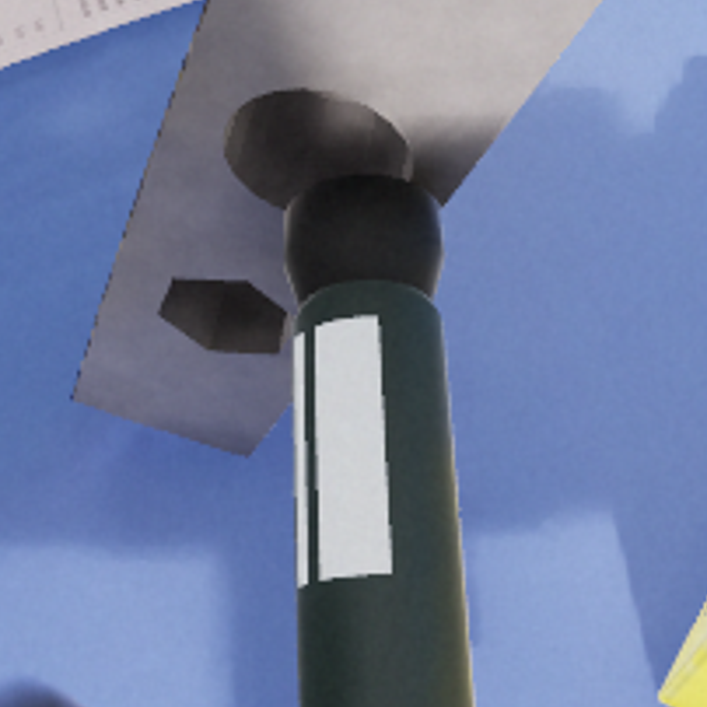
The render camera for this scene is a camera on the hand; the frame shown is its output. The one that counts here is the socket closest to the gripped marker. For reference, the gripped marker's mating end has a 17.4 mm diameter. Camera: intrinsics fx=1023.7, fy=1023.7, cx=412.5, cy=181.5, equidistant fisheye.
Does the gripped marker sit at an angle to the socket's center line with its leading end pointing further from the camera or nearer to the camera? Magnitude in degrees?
4° nearer
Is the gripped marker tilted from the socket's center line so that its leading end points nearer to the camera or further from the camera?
Nearer
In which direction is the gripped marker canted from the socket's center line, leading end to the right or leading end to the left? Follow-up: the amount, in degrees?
11° left
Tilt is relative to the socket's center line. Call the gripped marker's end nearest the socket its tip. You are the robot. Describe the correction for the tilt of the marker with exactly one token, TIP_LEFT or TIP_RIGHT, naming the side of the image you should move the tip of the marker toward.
TIP_RIGHT
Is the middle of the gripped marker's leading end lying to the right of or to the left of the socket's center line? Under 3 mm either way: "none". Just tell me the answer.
Right
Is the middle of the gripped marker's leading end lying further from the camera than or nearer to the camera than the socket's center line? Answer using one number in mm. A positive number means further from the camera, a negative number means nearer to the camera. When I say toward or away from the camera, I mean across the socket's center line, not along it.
+4.5
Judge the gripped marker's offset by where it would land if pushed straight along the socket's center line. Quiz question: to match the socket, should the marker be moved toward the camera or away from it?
Toward it
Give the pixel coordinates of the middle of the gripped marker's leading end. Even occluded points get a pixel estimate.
x=362, y=204
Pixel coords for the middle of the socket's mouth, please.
x=316, y=158
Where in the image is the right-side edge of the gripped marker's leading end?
x=433, y=207
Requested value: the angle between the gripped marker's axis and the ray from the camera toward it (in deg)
57
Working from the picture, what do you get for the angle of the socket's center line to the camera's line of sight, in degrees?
49
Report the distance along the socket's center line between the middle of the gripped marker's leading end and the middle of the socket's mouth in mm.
1.3 mm
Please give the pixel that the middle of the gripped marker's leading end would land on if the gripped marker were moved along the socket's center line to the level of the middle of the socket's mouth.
x=363, y=195
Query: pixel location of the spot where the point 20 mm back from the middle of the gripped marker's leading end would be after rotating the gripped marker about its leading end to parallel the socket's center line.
x=333, y=355
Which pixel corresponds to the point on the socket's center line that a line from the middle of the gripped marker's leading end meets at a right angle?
x=314, y=167
